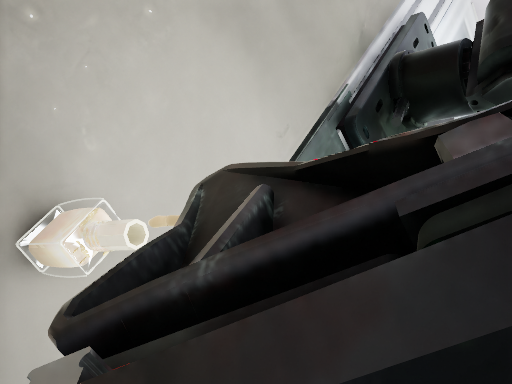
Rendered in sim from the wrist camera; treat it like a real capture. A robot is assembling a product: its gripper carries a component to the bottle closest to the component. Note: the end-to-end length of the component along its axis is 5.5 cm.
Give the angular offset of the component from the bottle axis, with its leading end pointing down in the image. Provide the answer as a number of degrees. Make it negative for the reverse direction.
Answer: 0

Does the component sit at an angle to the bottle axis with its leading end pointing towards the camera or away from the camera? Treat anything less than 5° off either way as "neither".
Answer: neither

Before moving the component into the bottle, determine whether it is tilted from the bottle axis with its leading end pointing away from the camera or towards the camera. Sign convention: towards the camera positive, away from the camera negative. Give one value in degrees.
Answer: -2

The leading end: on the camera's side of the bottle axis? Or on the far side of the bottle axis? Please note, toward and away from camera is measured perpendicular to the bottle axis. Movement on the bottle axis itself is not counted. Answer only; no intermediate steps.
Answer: camera's side
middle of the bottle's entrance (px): [136, 234]
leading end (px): [150, 222]
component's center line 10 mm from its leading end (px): [169, 220]
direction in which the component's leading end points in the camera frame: [-0.73, 0.08, 0.68]
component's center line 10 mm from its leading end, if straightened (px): [170, 220]
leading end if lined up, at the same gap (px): [170, 232]
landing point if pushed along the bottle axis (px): [117, 224]
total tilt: 2°
